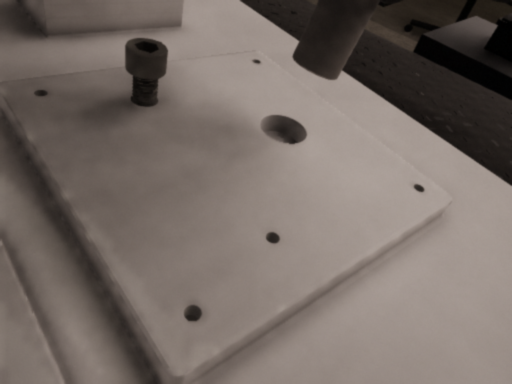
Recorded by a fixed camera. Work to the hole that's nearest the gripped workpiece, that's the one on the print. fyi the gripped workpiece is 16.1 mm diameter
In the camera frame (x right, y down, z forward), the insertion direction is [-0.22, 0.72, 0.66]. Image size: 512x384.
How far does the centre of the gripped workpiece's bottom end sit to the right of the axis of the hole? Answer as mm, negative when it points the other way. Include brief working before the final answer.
Bottom at [314, 68], hole at [283, 128]
Gap along the axis ≈ 24.5 mm
Pushed straight in, it lands at [292, 130]
Its miss has a component of 9.4 px to the right
Scale that way ≈ 2.77 px/mm
Offset = 9.4 / 2.77 = 3.4 mm
Answer: 3.4
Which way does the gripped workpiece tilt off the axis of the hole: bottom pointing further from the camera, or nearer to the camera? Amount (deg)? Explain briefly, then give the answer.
If it were straight, the gripped workpiece would be seen about 67° from end-on
It's seen about 78° from end-on
Its tail end leans 78 - 67 = 11° further from the camera, so its bottom points nearer to the camera
Answer: Nearer, 11°
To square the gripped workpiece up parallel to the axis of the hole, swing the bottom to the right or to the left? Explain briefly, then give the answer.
Bottom at [314, 68]
20 mm back along its center line: [346, 5]
If it were straight, that would be at [336, 4]
The difference has a component of 9.9 px to the right
At about 3.44 px/mm, that's 9.9 / 3.44 = 2.9 mm
Its tail end leans asin(2.9 / 20) = 8° that way, so its bottom points to the left
Answer: Right
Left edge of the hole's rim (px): [260, 120]
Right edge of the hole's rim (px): [306, 135]
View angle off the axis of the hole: 58°
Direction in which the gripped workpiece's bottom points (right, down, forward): [-0.40, 0.77, 0.51]
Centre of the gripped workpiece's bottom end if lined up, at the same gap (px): [304, 65]
